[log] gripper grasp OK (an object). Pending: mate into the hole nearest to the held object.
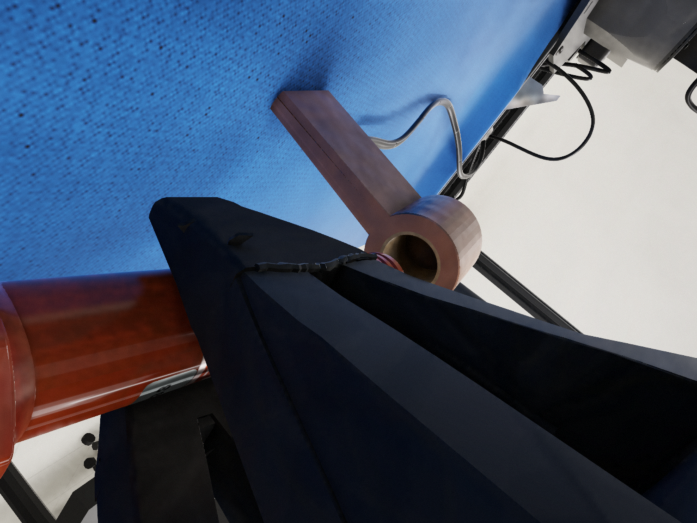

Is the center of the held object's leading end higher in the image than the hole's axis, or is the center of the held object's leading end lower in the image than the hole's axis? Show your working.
Leading end at x=378, y=285, hole at x=408, y=263
Gap along the axis ≈ 32.9 mm
Pushed straight in, it lands at x=421, y=248
Its miss has a component of 15.9 px toward the top of the picture
Scale that way ≈ 3.02 px/mm
Offset = 15.9 / 3.02 = 5.3 mm
Final answer: Higher

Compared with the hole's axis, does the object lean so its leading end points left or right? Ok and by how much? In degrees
Right, 5°

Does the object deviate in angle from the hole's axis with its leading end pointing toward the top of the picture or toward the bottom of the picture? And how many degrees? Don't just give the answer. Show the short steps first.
Leading end at x=378, y=285
50 mm back along its center line: x=236, y=313
If it were straight, that would be at x=256, y=387
The difference has a component of 63.1 px toward the top of the picture
At about 5.29 px/mm, that's 63.1 / 5.29 = 11.9 mm
Its tail end leans asin(11.9 / 50) = 14° that way, so its leading end points toward the bottom of the picture
Final answer: Down, 14°

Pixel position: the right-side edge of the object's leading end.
x=408, y=291

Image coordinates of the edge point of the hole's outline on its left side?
x=382, y=258

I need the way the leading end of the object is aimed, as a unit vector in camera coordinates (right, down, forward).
[0.52, -0.05, 0.85]

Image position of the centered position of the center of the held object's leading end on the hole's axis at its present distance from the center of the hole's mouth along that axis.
x=364, y=301

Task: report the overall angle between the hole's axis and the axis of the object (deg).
15°
